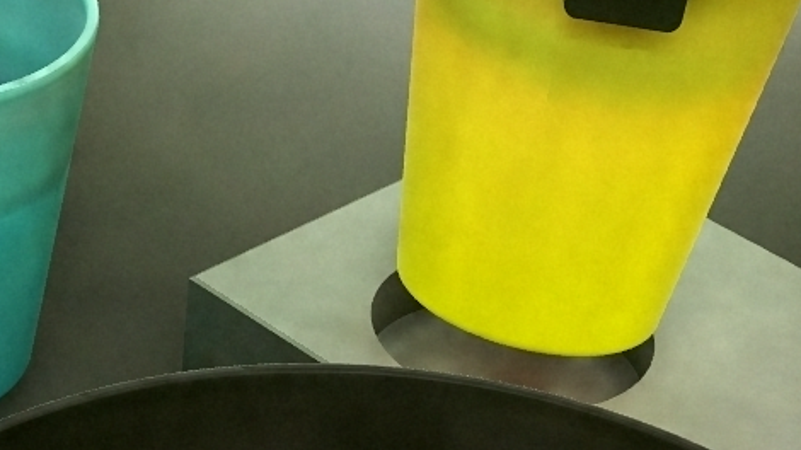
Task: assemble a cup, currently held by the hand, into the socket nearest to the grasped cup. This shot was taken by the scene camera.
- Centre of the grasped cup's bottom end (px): (526, 295)
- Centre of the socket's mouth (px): (512, 325)
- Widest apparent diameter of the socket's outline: 286 px
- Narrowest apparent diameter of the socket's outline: 157 px
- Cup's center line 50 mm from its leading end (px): (579, 73)
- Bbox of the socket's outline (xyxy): [371, 248, 654, 410]
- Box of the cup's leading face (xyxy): [396, 236, 655, 360]
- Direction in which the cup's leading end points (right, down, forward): [-0.20, 0.91, 0.37]
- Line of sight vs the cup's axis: 65.9°
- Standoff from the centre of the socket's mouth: 6 mm
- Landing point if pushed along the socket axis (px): (522, 320)
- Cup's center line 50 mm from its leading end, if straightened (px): (558, 85)
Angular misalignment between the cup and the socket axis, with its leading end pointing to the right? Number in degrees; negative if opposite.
-4.5
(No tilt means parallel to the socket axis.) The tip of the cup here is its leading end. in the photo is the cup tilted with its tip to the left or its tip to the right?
left
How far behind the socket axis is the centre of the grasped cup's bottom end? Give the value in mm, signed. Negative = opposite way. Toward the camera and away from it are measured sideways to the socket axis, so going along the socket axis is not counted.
3
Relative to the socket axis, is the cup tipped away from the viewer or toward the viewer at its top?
Away
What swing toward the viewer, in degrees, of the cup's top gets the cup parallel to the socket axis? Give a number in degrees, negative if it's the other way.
8.7
